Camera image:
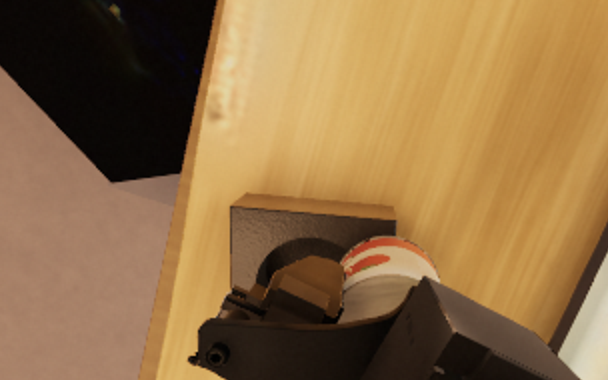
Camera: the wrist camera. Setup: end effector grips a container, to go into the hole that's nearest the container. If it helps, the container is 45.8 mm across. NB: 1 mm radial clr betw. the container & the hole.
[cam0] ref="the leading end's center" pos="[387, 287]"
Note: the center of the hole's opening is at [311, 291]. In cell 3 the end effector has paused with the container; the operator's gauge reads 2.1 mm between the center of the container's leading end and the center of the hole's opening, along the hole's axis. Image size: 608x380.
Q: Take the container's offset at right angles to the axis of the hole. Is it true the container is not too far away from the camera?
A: Yes

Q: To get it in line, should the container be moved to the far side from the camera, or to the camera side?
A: To the far side from the camera, 5.3 mm.

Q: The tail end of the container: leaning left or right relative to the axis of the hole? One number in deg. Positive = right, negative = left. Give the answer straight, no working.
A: -1

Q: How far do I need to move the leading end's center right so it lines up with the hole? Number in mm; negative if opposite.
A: -32.5

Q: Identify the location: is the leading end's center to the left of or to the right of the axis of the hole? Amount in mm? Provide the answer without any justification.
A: 32.5 mm right
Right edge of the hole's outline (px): [366, 295]
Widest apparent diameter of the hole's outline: 112 px
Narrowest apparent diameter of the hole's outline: 103 px
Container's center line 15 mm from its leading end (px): [387, 298]
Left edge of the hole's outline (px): [255, 286]
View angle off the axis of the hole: 20 degrees
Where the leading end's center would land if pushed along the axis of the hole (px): [387, 285]
